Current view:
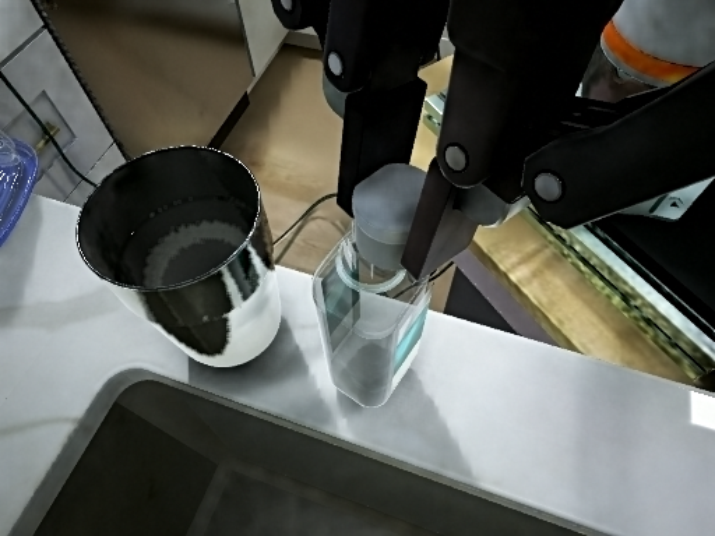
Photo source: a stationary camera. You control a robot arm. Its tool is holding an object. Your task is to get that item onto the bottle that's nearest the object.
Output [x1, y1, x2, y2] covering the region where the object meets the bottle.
[290, 170, 490, 370]
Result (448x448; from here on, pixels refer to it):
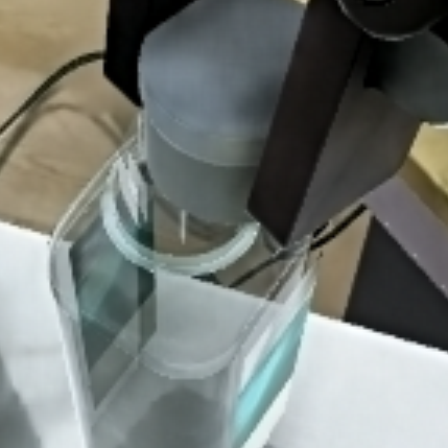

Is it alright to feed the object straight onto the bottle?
No. Shift the object 6.6 mm to the left and 4.3 mm away from the viewer. Then slide it straight on.
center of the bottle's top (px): (183, 148)
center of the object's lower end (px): (232, 149)
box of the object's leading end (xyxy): [144, 79, 321, 226]
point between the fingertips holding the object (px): (248, 123)
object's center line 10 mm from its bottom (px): (235, 103)
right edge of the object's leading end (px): (321, 153)
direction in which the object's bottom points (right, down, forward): [0.03, 0.51, 0.86]
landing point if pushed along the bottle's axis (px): (230, 176)
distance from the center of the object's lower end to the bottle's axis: 7.8 mm
